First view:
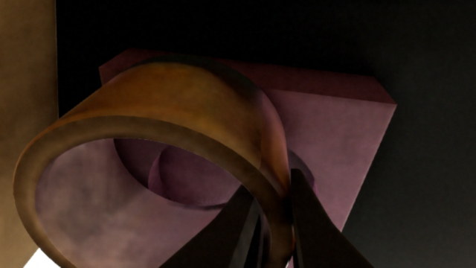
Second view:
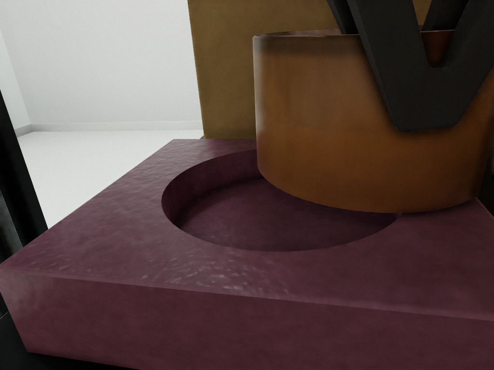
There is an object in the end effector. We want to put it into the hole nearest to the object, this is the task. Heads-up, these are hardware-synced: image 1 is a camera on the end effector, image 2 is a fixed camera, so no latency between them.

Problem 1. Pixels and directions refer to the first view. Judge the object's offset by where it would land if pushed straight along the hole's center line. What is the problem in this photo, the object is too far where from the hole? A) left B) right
A

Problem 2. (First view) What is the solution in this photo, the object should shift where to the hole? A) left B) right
B

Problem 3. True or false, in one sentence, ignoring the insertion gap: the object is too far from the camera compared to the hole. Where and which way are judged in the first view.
False, it is not too far from the camera.

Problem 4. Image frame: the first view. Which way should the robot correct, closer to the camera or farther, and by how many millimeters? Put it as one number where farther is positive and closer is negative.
+27 mm

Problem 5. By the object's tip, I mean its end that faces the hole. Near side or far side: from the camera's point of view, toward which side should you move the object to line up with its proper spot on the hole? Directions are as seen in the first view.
Far side
